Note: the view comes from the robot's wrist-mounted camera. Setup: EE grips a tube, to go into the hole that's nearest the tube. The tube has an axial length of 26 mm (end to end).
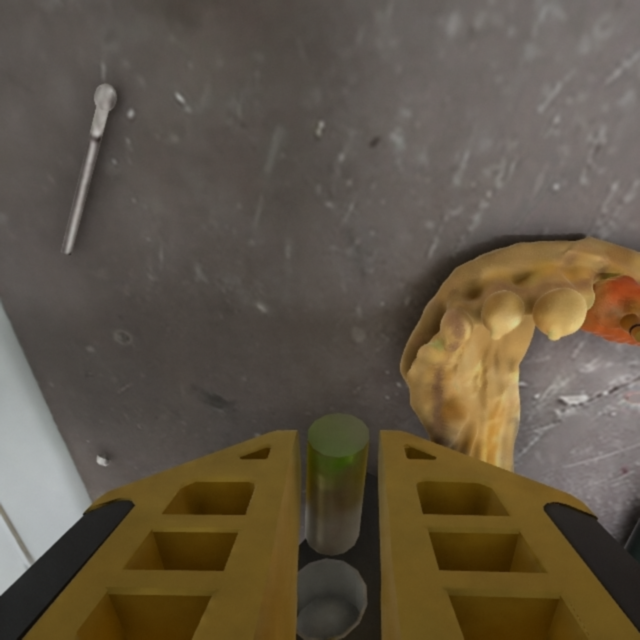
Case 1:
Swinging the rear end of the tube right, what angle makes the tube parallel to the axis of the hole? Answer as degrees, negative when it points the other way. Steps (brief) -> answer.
Leading end at (332, 530)
20 mm back along its center line: (336, 460)
If it were straight, that would be at (327, 459)
The difference has a component of 8.7 px right
At about 5.27 px/mm, that's 8.7 / 5.27 = 1.7 mm
Its rear end leans asin(1.7 / 20) = 5° that way, so its leading end points left
=> -5

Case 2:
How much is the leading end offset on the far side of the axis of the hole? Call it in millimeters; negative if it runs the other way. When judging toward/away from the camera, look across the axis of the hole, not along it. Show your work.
Leading end at (332, 530), hole at (325, 597)
Gap along the axis ≈ 11.1 mm
Pushed straight in, it lands at (334, 564)
Its miss has a component of 32.1 px farther from the camera
Scale that way ≈ 4.41 px/mm
Offset = 32.1 / 4.41 = 7.3 mm
=> 7.3

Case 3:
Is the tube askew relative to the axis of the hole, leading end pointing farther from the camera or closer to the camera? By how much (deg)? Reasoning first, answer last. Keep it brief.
If it were straight, the tube would be seen about 39° from end-on
It's seen about 38° from end-on
Its rear end leans 39 - 38 = 1° closer to the camera, so its leading end points farther from the camera
=> farther, 1 degree

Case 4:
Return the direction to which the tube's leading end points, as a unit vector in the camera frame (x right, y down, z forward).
[-0.03, 0.87, 0.49]

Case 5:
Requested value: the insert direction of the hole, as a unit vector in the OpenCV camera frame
[0.06, 0.88, 0.47]

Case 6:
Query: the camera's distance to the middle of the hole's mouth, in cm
11.7 cm
